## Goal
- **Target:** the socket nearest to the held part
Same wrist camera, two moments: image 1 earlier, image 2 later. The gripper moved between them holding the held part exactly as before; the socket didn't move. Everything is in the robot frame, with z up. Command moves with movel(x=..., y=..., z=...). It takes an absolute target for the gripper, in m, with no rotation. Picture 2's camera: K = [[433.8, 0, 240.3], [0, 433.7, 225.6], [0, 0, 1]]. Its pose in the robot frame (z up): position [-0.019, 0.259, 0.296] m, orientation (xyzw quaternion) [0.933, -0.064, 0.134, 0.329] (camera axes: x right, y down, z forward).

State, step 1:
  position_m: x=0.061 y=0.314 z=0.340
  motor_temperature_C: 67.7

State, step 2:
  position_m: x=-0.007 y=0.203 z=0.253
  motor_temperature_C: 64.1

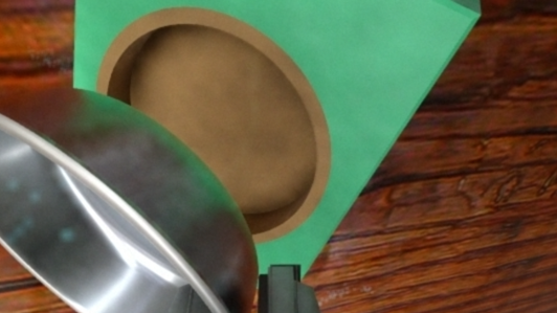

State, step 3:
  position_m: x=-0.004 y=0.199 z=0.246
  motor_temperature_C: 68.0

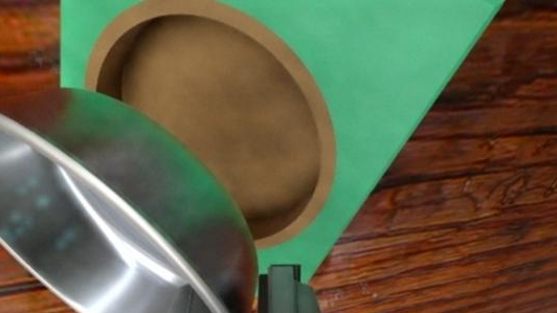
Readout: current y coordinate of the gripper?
0.199

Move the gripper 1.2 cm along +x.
movel(x=0.008, y=0.199, z=0.246)

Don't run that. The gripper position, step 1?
x=0.061 y=0.314 z=0.340
